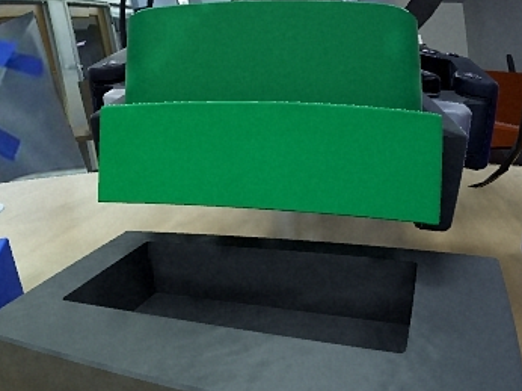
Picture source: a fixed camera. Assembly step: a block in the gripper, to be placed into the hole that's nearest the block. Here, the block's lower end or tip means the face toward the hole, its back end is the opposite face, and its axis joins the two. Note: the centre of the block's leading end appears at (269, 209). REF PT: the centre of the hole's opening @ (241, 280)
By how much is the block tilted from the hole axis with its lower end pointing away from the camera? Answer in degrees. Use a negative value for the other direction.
-16
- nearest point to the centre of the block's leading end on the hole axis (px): (236, 231)
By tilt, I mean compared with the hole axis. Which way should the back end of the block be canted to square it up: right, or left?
It should be canted left.
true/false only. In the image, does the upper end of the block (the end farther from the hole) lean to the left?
false
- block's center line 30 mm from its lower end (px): (272, 67)
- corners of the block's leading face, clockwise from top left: (95, 202), (151, 202), (405, 220), (440, 225)
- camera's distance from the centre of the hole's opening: 8.8 cm
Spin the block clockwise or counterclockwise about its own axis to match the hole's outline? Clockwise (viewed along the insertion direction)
clockwise
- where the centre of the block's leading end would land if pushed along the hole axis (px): (273, 253)
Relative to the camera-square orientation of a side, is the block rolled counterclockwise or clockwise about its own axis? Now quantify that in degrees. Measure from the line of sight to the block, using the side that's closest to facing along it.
clockwise, 5°
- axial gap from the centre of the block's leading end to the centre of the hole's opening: 10 mm
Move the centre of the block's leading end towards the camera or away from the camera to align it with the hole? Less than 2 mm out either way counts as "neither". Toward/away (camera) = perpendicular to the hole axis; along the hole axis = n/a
towards
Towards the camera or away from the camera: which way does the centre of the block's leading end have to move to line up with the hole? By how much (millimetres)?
towards, 12 mm
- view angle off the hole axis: 65°
